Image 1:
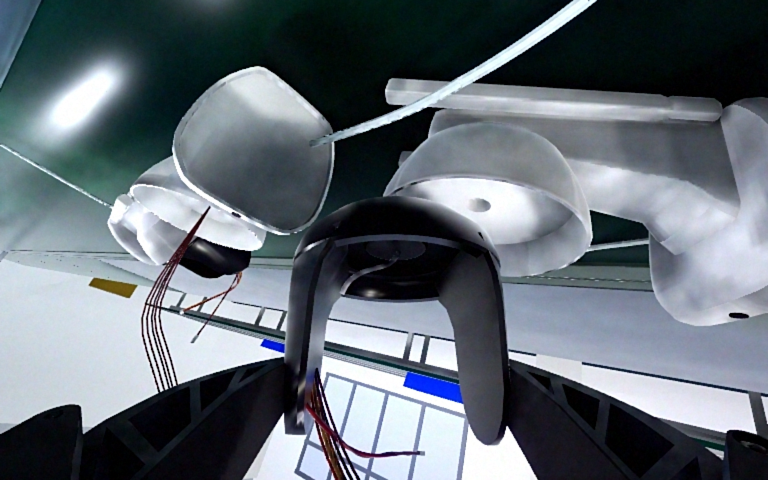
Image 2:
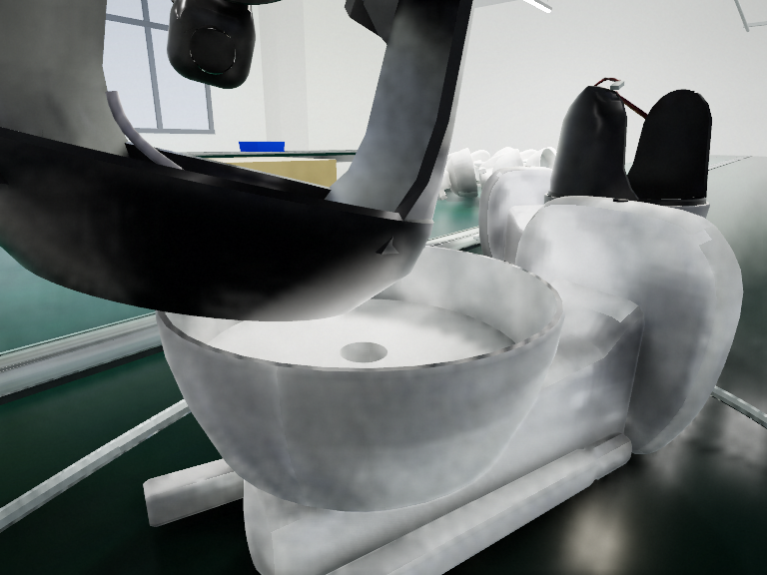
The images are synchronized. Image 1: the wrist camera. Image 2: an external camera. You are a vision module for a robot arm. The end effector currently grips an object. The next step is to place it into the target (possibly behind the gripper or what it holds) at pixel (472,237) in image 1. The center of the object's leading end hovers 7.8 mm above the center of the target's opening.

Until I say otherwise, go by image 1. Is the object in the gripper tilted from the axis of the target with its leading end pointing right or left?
left
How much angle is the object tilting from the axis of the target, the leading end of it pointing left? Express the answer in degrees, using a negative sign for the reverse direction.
13.7
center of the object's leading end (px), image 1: (395, 235)
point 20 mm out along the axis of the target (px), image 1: (466, 277)
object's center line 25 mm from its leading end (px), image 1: (395, 287)
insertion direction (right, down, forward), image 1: [0.26, -0.87, 0.42]
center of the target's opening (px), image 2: (363, 286)
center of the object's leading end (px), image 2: (208, 267)
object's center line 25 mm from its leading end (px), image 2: (227, 145)
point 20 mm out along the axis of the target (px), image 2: (363, 201)
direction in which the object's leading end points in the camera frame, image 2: [-0.22, 0.95, 0.20]
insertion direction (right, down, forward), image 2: [0.00, 0.96, 0.29]
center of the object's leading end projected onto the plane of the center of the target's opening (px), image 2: (212, 303)
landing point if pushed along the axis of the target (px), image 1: (399, 220)
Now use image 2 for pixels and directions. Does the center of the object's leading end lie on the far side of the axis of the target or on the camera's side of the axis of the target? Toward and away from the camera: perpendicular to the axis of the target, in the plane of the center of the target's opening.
camera's side
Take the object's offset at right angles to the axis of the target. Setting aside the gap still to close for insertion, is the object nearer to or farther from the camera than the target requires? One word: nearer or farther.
nearer
